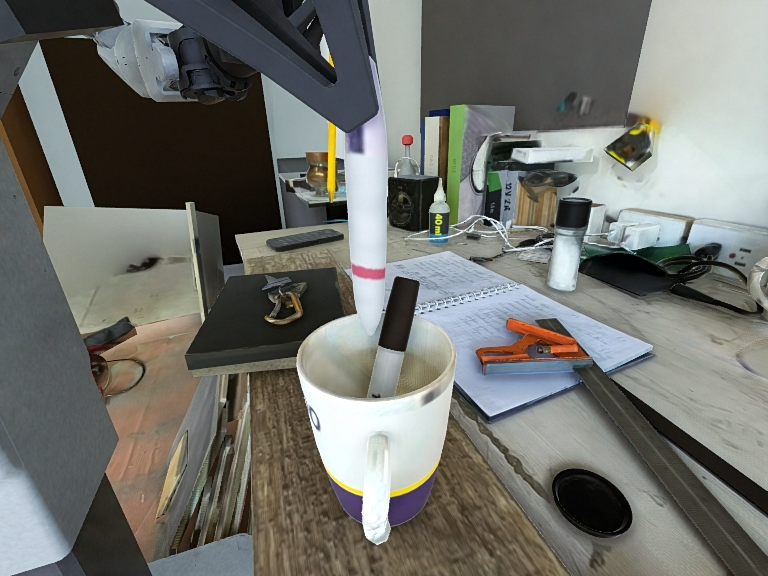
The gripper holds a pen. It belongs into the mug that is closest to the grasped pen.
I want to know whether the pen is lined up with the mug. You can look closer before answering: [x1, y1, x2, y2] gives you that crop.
[270, 210, 570, 510]
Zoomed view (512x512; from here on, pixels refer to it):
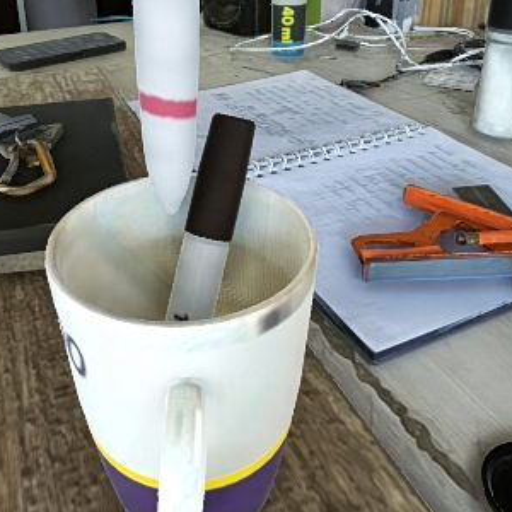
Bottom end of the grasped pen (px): (171, 213)
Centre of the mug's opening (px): (181, 237)
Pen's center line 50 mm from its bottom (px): (167, 92)
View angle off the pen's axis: 43°
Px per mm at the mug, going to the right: 3.2
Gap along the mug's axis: 1.4 mm
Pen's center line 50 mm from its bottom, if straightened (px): (164, 70)
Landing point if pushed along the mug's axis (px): (171, 217)

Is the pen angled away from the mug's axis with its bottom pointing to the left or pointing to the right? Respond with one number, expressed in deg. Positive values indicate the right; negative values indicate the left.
-1

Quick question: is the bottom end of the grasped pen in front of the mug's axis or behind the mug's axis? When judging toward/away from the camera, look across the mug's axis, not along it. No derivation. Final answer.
Behind

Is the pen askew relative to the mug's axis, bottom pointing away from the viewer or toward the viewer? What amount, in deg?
Away, 17°

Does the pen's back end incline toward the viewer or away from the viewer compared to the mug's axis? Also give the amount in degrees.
Toward, 17°
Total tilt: 17°
